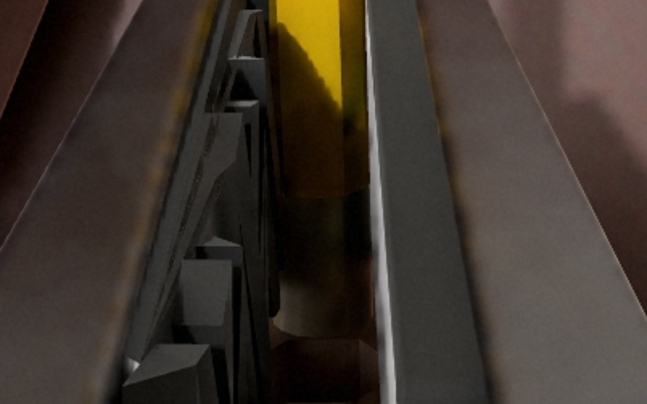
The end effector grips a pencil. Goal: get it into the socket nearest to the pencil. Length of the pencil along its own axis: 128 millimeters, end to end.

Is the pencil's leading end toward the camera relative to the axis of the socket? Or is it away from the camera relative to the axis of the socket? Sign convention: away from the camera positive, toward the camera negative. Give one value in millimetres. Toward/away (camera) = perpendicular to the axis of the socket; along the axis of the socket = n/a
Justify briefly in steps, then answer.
Leading end at [323, 316], socket at [319, 369]
Gap along the axis ≈ 2.0 mm
Pushed straight in, it lands at [323, 342]
Its miss has a component of 26.8 px away from the camera
Scale that way ≈ 6.41 px/mm
Offset = 26.8 / 6.41 = 4.2 mm
Final answer: 4.2
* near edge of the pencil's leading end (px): [323, 337]
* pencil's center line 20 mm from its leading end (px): [312, 40]
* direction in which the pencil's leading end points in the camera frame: [0.03, 0.98, 0.21]
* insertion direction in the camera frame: [0.02, 0.97, 0.22]
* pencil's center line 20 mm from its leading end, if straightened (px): [314, 40]
